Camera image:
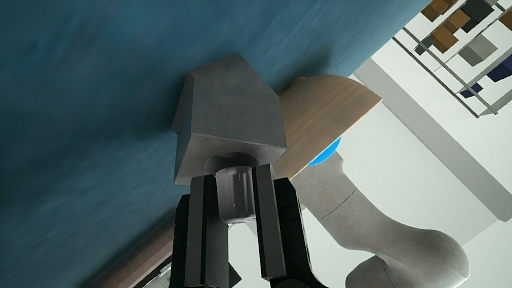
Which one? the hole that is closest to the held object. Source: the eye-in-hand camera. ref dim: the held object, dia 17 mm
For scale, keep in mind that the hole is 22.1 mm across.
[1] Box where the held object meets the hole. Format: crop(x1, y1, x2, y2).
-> crop(170, 140, 290, 260)
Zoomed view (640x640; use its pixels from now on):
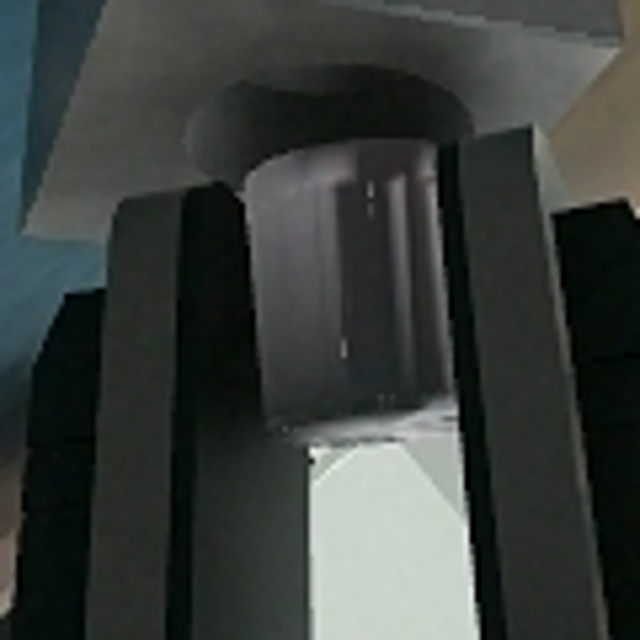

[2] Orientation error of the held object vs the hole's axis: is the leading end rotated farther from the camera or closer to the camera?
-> Closer

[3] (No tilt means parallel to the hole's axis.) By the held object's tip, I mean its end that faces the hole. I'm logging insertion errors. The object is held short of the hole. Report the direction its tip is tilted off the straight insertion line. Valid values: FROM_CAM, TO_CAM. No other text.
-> TO_CAM

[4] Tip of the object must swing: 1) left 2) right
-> 2

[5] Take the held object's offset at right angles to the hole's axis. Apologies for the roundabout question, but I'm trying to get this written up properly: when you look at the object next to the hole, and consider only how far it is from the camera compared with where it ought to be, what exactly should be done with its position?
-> Move it farther from the camera

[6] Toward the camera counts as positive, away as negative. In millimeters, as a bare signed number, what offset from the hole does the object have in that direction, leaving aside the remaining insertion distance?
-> 3.3
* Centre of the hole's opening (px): (330, 140)
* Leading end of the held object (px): (361, 178)
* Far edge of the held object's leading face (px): (360, 212)
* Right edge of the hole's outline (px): (474, 134)
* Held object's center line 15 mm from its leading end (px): (377, 384)
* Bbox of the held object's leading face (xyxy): [244, 138, 476, 213]
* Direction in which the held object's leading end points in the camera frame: [-0.10, -0.91, 0.40]
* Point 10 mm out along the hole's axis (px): (334, 259)
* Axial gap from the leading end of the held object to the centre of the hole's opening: 5.2 mm
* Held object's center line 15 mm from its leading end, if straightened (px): (369, 375)
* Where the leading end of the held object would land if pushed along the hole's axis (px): (358, 117)
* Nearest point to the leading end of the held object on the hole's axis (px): (332, 200)
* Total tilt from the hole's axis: 10°
